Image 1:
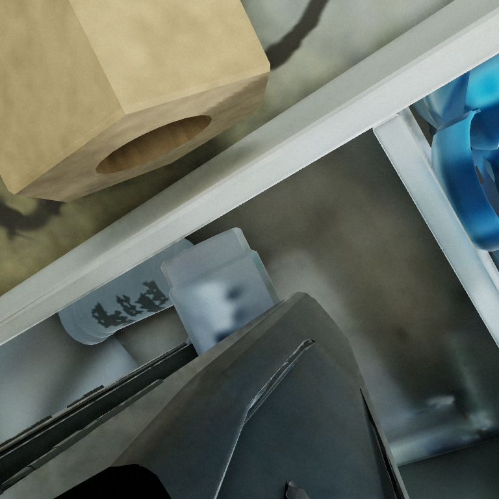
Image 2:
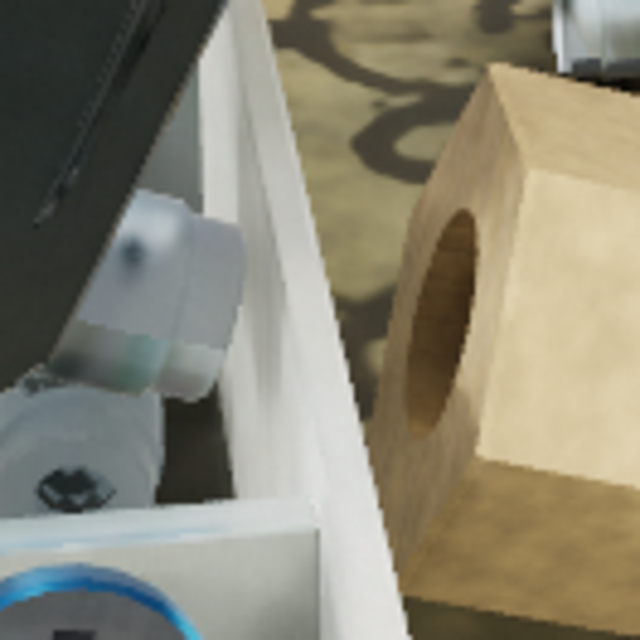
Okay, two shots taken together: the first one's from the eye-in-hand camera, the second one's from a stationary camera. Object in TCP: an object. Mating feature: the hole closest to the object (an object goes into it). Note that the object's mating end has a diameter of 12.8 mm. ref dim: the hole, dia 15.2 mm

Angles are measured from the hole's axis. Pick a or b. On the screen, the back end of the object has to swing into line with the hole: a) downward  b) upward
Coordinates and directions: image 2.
a
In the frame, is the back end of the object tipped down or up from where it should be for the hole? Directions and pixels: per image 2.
up
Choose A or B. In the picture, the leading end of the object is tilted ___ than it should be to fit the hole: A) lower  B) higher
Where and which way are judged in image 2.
A
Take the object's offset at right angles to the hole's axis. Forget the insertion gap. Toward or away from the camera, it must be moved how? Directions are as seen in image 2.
Toward the camera
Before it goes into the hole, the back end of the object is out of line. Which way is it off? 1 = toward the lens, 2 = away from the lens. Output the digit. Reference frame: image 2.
1
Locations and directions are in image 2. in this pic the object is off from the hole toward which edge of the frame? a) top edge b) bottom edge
b
